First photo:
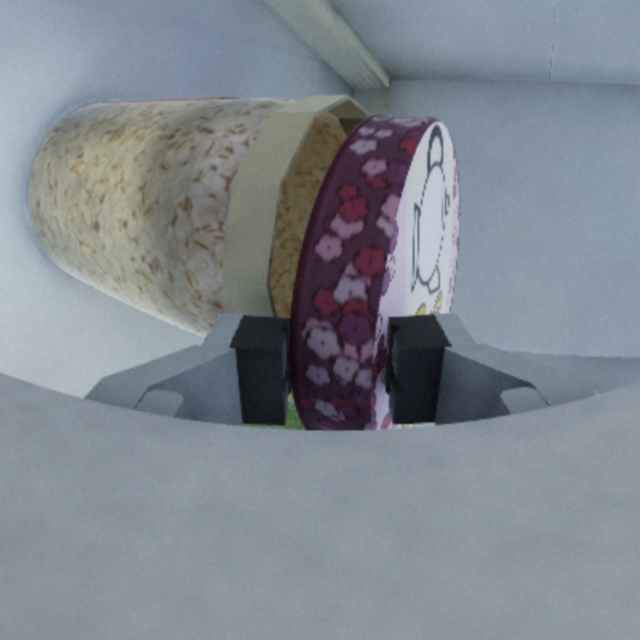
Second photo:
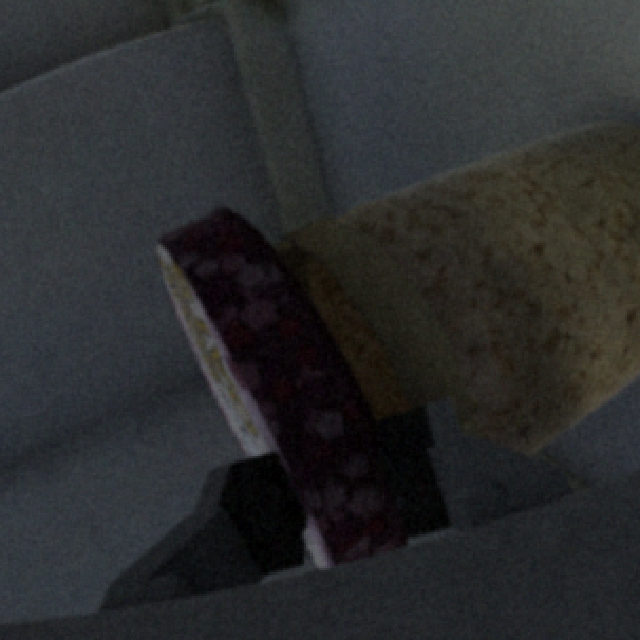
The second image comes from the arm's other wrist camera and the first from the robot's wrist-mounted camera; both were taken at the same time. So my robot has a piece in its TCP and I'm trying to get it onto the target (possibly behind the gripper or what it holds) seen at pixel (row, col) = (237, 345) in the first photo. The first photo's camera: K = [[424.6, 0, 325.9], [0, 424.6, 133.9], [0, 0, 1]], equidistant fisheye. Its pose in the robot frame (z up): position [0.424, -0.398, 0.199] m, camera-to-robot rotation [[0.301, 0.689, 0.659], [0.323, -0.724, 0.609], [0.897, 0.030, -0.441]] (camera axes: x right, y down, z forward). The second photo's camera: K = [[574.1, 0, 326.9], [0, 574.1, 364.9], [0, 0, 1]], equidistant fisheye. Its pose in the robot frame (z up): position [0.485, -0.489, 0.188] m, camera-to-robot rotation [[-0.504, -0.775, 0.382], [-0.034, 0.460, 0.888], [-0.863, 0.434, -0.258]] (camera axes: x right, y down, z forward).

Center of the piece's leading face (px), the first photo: [373, 282]
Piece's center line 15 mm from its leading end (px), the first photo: [420, 288]
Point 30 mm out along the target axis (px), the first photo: [433, 248]
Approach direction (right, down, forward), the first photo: [-0.90, -0.03, 0.44]
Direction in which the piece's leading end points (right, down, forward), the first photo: [-0.89, -0.02, 0.45]
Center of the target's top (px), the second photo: [341, 386]
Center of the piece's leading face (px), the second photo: [299, 387]
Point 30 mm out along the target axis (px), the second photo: [250, 433]
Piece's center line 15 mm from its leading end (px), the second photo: [249, 413]
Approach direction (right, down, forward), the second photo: [0.86, -0.43, 0.26]
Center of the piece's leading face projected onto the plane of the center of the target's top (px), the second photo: [344, 364]
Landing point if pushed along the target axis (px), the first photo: [332, 274]

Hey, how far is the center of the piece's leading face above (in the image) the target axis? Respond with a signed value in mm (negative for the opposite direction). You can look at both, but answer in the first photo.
-13.0

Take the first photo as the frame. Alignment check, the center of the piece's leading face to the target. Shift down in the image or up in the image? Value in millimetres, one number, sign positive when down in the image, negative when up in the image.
-13.0

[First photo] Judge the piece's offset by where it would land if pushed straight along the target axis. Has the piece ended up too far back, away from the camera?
No

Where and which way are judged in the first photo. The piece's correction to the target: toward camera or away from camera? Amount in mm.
Away from camera, 6.0 mm.
